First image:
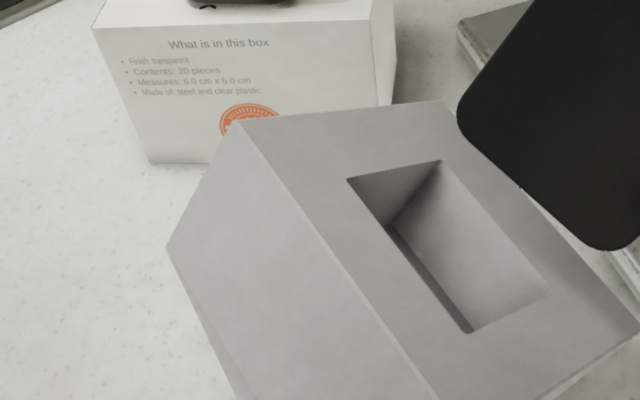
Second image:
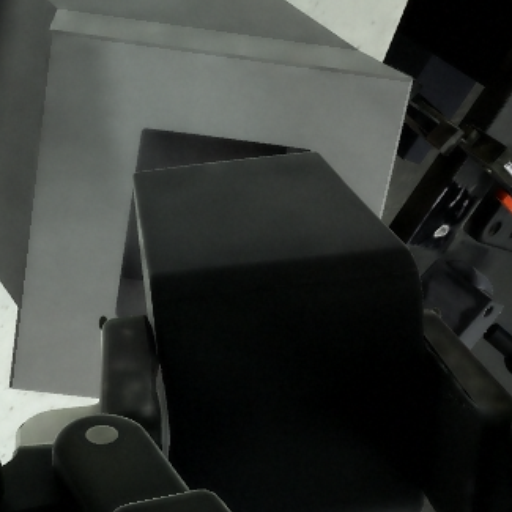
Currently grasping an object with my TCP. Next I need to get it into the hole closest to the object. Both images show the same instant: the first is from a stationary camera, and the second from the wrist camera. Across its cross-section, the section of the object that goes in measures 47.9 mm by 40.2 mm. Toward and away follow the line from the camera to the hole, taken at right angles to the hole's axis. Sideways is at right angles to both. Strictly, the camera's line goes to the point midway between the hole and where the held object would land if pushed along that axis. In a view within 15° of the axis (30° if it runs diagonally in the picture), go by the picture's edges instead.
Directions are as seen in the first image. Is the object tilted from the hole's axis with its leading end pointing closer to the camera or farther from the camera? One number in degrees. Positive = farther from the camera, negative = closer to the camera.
0
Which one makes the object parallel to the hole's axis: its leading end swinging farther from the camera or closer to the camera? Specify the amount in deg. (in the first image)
0°
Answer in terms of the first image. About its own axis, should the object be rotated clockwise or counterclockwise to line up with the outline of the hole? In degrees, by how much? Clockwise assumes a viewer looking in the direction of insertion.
clockwise, 14°
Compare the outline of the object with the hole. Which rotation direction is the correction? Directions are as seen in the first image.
Clockwise
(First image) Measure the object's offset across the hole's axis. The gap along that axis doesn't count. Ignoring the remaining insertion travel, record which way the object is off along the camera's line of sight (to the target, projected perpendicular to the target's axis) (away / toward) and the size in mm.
Toward, 1 mm
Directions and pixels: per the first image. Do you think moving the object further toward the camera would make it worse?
Yes
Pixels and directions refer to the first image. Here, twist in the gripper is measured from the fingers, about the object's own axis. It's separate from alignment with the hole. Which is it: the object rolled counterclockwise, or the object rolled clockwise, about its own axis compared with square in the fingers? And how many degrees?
counterclockwise, 6°
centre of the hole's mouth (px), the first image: (452, 236)
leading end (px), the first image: (550, 164)
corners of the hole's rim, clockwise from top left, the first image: (344, 177), (441, 159), (555, 292), (465, 335)
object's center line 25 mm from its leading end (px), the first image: (622, 87)
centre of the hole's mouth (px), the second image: (211, 235)
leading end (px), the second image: (230, 256)
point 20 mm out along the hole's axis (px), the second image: (220, 260)
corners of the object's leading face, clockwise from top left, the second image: (132, 177), (314, 157), (322, 330), (151, 350)
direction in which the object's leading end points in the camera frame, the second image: [-0.03, -0.32, 0.95]
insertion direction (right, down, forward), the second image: [-0.03, -0.31, 0.95]
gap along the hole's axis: 35 mm
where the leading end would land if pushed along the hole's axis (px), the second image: (213, 212)
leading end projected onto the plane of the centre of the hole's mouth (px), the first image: (467, 253)
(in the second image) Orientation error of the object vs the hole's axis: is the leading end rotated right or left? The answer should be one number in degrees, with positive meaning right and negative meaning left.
0
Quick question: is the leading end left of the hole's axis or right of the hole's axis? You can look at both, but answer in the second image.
right
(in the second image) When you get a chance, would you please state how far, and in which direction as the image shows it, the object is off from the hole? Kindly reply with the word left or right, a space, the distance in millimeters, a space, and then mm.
right 2 mm
